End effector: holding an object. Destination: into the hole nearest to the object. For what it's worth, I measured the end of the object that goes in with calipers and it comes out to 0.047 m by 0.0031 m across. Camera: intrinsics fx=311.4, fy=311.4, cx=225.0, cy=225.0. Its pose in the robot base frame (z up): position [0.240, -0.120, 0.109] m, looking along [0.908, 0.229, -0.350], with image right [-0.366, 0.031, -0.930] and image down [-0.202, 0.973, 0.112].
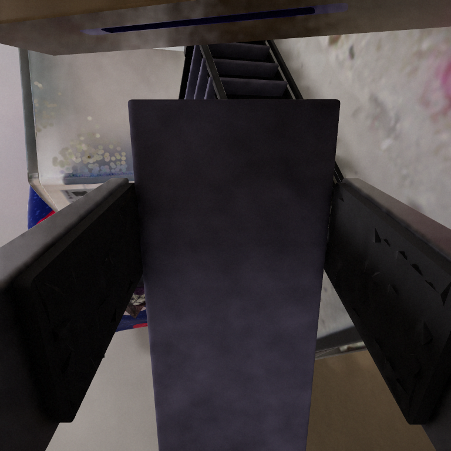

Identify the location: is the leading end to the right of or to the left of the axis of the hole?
right

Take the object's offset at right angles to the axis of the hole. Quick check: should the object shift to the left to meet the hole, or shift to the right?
It should shift to the left.

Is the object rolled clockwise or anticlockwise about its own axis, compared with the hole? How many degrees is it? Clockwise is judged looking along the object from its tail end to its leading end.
20 degrees clockwise

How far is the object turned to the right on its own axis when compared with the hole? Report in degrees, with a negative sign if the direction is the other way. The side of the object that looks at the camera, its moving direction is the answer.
20

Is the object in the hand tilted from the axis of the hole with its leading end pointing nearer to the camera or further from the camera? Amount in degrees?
1 degree further

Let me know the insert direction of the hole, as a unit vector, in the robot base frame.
[-0.10, -0.99, 0.00]

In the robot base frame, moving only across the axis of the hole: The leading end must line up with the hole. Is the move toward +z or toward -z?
+z

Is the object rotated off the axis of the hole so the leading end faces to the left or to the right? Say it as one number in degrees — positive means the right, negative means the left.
0

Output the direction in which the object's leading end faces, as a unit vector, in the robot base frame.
[-0.08, -1.00, 0.00]

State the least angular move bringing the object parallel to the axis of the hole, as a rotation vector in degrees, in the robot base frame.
[0, 0, -1]

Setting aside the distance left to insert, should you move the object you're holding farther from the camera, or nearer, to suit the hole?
Farther

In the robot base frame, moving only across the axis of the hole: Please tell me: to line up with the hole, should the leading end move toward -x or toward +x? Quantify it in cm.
0.49 cm +x

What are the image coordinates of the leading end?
(234, 99)

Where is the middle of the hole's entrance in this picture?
(197, 21)

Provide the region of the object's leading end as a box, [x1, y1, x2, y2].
[127, 98, 340, 100]

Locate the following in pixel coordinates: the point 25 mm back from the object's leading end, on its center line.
(233, 208)

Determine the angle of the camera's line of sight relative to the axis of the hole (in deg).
76

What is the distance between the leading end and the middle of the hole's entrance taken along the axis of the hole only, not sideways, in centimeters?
1.54

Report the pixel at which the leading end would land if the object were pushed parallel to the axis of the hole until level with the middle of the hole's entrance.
(235, 19)

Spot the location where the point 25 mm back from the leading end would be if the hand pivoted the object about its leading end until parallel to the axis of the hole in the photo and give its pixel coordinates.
(232, 208)
